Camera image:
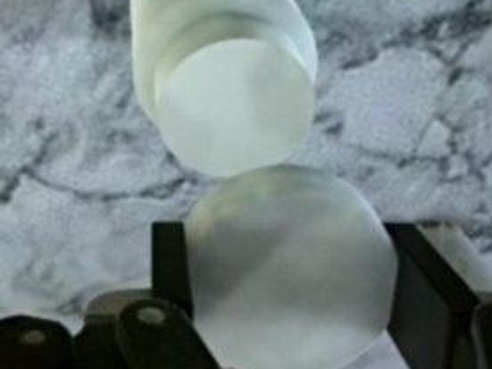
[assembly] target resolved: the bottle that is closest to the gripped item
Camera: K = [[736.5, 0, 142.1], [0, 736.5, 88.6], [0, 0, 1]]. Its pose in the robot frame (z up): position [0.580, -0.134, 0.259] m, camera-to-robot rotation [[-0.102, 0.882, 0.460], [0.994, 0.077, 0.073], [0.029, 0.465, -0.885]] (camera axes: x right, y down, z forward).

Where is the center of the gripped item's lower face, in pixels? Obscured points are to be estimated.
(278, 259)
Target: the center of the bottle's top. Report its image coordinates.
(236, 111)
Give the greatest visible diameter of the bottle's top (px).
160 px
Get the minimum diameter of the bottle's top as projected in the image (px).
136 px
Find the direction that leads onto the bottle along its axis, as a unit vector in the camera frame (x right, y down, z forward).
[-0.03, -0.47, 0.88]
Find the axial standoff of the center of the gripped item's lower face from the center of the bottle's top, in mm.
36.3 mm
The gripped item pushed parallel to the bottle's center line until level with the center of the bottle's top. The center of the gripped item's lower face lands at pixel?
(251, 168)
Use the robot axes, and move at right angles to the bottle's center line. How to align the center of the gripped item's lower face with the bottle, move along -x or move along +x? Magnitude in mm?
-x, 16.7 mm
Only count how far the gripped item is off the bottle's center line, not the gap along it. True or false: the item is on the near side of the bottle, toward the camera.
False
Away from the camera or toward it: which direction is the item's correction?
Toward the camera.
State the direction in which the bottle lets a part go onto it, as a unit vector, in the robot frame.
[0.00, 0.00, -1.00]
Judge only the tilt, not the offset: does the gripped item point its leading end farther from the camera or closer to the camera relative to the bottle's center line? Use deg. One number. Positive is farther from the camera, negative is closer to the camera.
9.0
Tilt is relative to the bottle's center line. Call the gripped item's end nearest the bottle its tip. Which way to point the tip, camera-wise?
Toward the camera.
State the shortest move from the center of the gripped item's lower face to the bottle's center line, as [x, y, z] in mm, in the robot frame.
[-16.7, -6.9, 0.0]
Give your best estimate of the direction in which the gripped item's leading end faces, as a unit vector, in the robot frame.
[0.16, 0.03, -0.99]
